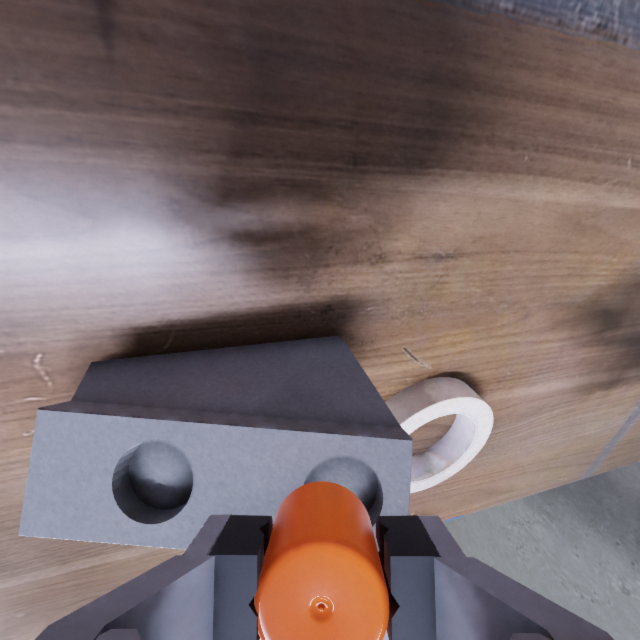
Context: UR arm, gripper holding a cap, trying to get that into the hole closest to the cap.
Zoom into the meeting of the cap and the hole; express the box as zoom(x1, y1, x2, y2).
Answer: zoom(140, 340, 440, 640)
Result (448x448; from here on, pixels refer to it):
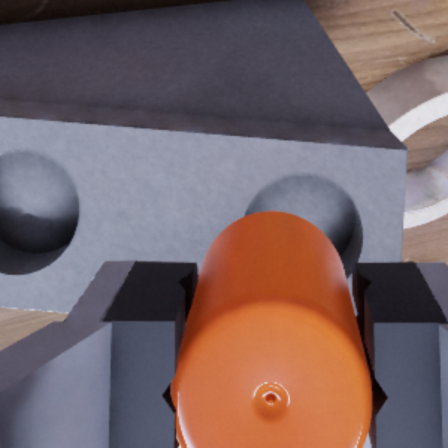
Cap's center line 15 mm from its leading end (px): (271, 349)
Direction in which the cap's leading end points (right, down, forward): [0.01, 0.07, 1.00]
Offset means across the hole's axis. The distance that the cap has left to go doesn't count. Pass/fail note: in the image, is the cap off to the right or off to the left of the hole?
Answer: Off to the left
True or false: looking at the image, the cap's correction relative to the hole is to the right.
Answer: True
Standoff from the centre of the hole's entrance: 34.5 mm
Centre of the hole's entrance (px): (302, 235)
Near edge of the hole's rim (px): (296, 172)
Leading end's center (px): (272, 286)
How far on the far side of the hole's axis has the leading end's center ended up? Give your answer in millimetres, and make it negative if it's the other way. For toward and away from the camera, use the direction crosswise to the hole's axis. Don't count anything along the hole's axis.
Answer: -8.1
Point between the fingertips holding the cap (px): (275, 302)
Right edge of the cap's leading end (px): (345, 280)
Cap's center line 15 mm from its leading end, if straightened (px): (273, 347)
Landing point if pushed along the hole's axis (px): (270, 205)
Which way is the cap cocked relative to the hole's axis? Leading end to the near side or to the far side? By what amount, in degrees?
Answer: Near side, 1°
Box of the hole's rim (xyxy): [241, 172, 363, 299]
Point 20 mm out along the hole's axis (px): (309, 282)
